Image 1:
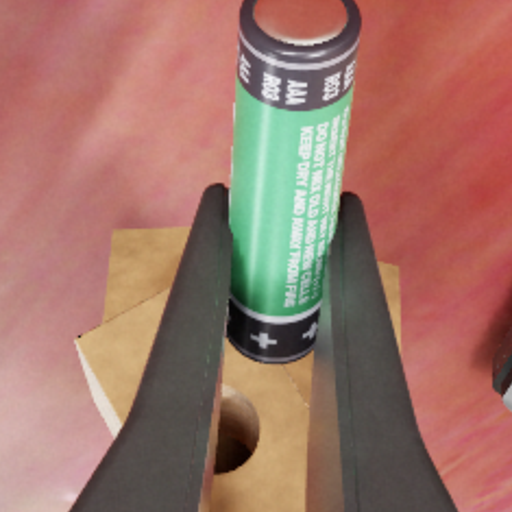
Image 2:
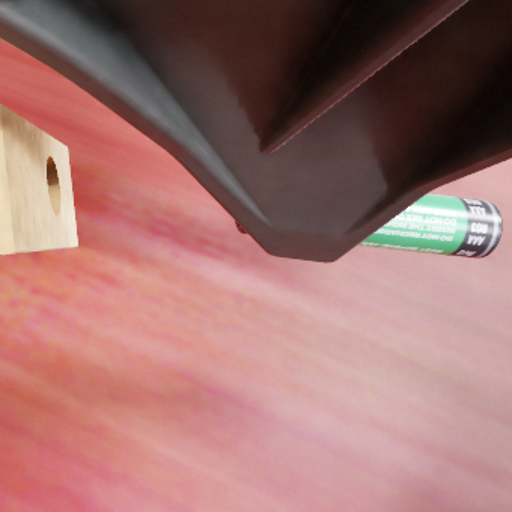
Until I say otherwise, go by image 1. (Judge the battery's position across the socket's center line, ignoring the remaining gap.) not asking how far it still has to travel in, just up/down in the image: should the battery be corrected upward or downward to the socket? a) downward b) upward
a
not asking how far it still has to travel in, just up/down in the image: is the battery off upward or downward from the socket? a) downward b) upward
b
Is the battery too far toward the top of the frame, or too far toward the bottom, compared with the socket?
Too far toward the top
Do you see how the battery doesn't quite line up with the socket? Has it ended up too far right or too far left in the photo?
It's ended up too far right.
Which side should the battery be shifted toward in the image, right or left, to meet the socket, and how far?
Left, 6 mm
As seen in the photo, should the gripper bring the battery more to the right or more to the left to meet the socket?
It should bring it more to the left.
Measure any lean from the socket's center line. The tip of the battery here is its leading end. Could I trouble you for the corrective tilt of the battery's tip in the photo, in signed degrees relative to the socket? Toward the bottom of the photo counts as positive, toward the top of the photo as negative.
-20°
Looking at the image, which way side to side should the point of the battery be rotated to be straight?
Right
